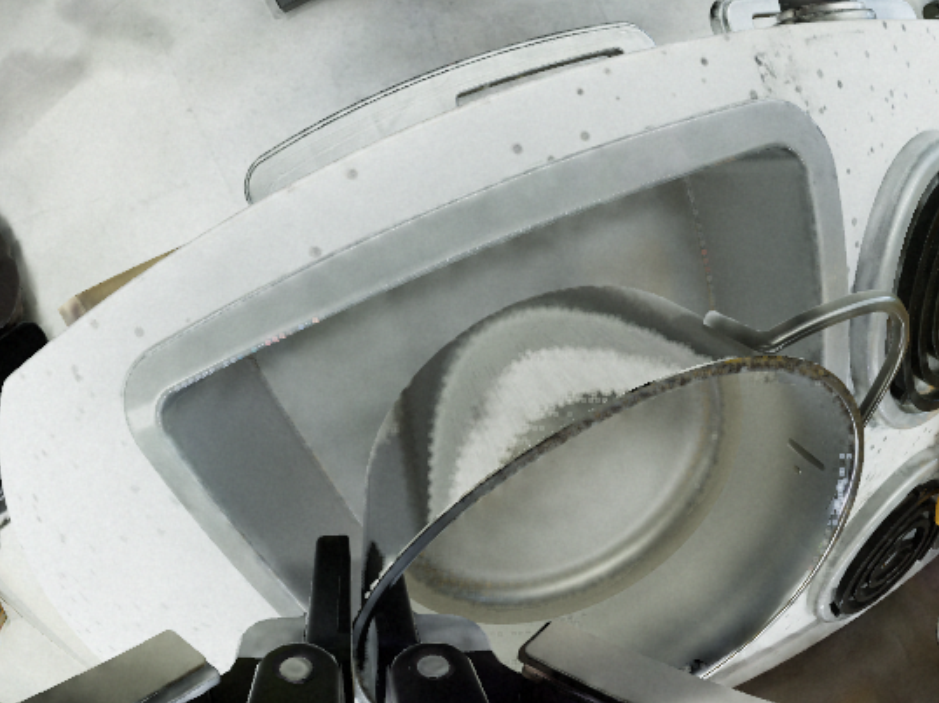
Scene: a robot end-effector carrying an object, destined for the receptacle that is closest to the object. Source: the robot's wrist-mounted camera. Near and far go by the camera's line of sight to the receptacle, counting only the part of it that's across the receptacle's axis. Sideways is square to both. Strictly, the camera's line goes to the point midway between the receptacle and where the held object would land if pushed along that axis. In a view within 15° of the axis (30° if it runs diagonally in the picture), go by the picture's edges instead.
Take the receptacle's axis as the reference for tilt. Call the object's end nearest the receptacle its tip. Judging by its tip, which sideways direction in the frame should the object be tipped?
Right

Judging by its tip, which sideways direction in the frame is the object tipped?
Left

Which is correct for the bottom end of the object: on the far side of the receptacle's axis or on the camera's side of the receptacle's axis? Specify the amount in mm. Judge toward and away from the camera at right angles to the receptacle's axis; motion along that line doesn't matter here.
10 mm to the camera's side

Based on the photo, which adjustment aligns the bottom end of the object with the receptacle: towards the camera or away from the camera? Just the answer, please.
Away

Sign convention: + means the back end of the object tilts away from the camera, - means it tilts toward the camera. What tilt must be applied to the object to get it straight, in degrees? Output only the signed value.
-4

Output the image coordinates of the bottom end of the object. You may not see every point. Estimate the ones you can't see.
(557, 467)

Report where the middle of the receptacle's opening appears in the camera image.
(556, 479)

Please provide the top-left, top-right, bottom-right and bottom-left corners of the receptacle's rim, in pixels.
(142, 406), (800, 138), (809, 506), (362, 668)

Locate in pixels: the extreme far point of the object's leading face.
(591, 558)

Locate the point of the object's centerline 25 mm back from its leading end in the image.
(589, 522)

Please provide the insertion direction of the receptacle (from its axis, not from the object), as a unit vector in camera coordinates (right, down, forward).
[0.02, -0.45, 0.89]

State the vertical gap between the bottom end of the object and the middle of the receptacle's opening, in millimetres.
7

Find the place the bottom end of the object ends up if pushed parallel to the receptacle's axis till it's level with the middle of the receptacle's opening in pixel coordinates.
(552, 455)
